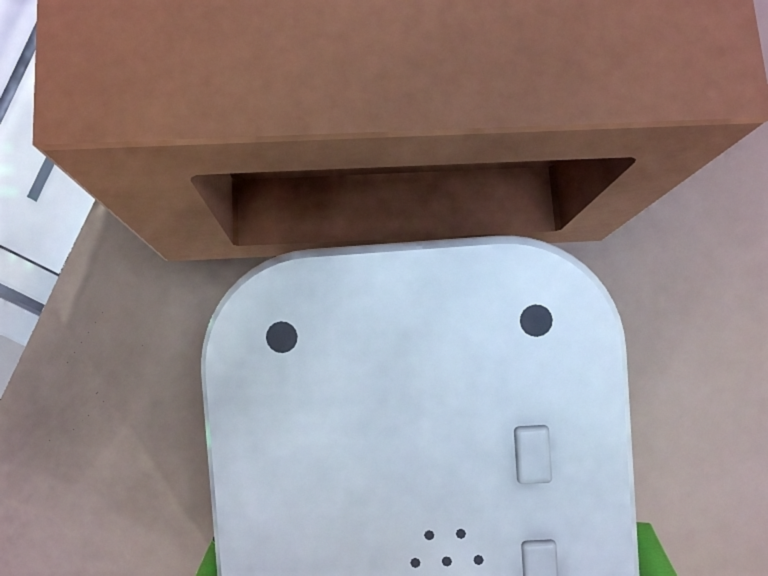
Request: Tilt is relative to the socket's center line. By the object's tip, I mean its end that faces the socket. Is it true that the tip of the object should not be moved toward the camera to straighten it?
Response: Yes
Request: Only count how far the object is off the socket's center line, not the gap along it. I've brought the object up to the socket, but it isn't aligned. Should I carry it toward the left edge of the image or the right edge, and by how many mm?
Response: The right edge, 1 mm
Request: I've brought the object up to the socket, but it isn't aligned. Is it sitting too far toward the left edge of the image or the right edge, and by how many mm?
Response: The left edge, 1 mm
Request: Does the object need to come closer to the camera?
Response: Yes.
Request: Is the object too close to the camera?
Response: No.
